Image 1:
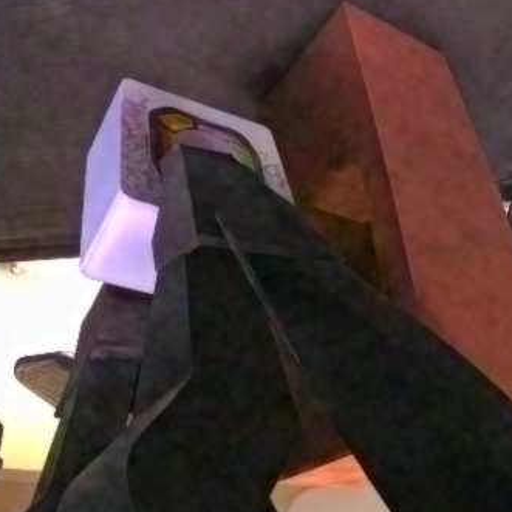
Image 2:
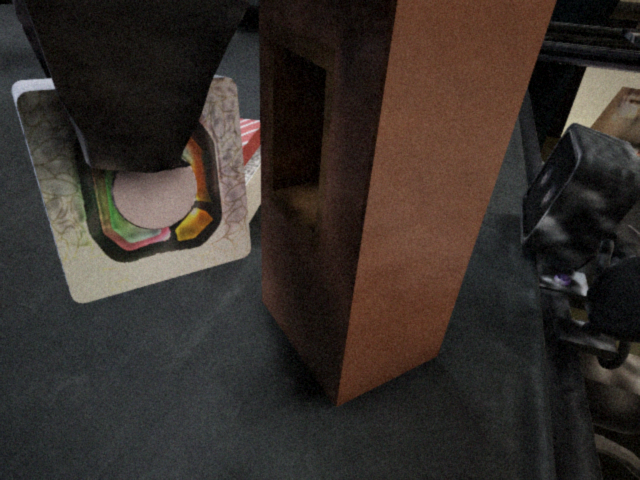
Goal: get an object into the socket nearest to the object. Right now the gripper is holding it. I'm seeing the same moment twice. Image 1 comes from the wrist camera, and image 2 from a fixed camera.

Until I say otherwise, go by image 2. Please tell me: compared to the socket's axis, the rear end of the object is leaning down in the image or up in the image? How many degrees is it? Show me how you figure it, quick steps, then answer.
Leading end at (224, 162)
30 mm back along its center line: (81, 186)
If it were straight, that would be at (82, 189)
The difference has a component of 3.1 px up in the image
At about 5.18 px/mm, that's 3.1 / 5.18 = 0.6 mm
Its rear end leans asin(0.6 / 30) = 1° that way, so its leading end points down in the image
Final answer: up, 1°
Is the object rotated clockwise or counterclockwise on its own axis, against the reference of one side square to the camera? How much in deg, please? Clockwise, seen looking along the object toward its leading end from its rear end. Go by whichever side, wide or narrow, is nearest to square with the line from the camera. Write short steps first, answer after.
Across its leading end, its midline runs from (215, 73) to (232, 238)
Square to the camera, that would run from (206, 75) to (241, 243)
So it's rolled about 16° clockwise
Final answer: clockwise, 16°
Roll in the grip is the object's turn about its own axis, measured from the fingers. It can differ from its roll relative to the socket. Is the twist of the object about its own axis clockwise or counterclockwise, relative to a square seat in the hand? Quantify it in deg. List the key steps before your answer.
Across its leading end, its midline runs from (215, 73) to (232, 238)
Square in the fingers, that would run from (218, 74) to (229, 235)
So it's rolled about 6° counterclockwise
Final answer: counterclockwise, 6°
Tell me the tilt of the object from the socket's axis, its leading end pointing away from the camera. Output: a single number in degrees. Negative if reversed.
+3
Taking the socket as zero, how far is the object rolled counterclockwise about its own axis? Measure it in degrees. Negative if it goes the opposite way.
+12
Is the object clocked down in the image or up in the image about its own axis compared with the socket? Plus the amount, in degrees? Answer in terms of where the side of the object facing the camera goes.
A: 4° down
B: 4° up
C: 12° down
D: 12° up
D
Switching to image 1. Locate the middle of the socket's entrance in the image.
(334, 242)
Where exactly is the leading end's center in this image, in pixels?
(262, 216)
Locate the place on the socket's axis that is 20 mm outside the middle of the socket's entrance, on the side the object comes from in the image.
(260, 218)
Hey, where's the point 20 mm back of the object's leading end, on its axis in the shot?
(178, 192)
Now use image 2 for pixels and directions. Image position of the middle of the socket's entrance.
(295, 141)
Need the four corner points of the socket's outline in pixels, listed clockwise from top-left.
(273, 41), (327, 70), (315, 234), (272, 190)
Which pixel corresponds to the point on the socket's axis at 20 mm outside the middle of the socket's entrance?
(217, 155)
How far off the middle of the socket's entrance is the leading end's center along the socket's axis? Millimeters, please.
18.8 mm
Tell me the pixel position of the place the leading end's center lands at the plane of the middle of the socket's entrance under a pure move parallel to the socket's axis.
(296, 148)
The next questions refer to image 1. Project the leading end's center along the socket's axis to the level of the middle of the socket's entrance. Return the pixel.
(331, 238)
